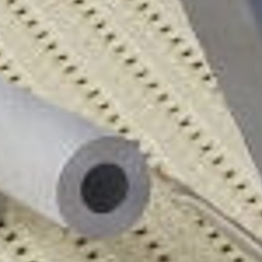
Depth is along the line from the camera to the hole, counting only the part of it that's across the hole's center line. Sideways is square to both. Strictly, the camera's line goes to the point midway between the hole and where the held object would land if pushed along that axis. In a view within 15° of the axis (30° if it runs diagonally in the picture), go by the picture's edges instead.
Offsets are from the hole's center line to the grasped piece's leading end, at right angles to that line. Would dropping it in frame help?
Yes

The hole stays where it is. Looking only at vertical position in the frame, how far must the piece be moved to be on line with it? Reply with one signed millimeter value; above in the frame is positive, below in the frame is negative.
-5.6 mm

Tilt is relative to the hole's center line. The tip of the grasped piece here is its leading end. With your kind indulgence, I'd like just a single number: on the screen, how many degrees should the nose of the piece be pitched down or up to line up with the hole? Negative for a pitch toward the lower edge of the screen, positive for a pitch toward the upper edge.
-6°

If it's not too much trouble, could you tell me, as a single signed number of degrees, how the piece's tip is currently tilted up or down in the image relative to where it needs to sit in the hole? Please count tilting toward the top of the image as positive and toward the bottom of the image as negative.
+6°

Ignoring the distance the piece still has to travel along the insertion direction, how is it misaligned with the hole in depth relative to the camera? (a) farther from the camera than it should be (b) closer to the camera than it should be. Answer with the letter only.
b

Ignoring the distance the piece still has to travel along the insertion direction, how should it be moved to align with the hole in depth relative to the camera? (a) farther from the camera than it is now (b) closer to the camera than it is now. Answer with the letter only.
a

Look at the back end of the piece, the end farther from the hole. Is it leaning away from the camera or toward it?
Away
